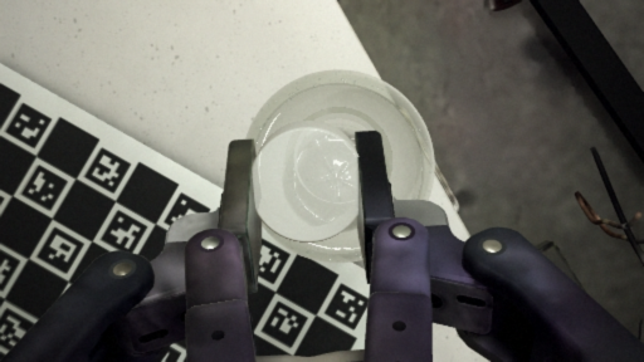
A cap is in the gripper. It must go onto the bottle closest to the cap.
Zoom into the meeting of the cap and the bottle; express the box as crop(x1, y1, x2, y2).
crop(190, 30, 450, 290)
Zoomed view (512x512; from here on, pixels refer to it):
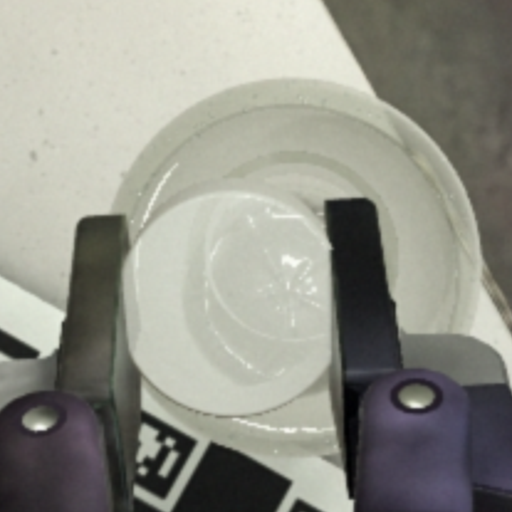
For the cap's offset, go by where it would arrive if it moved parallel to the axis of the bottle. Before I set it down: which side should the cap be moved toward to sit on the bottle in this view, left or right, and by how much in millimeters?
Right, 8.4 millimeters
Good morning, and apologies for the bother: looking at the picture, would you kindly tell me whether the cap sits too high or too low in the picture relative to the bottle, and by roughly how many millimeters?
Too low, by 4.7 mm
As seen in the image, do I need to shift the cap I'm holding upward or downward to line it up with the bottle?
upward
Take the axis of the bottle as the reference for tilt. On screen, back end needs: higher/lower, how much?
Higher, 11°
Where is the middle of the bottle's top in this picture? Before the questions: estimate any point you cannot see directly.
(292, 256)
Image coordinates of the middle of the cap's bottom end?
(233, 283)
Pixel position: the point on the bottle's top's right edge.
(400, 256)
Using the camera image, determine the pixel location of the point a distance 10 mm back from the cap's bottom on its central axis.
(232, 296)
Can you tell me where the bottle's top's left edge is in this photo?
(185, 256)
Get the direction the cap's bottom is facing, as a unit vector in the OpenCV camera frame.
[-0.01, -0.18, 0.98]
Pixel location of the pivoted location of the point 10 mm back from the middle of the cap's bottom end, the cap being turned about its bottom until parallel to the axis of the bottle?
(230, 281)
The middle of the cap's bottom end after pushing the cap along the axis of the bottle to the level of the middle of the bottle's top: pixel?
(238, 287)
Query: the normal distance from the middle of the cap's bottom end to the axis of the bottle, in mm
9.7
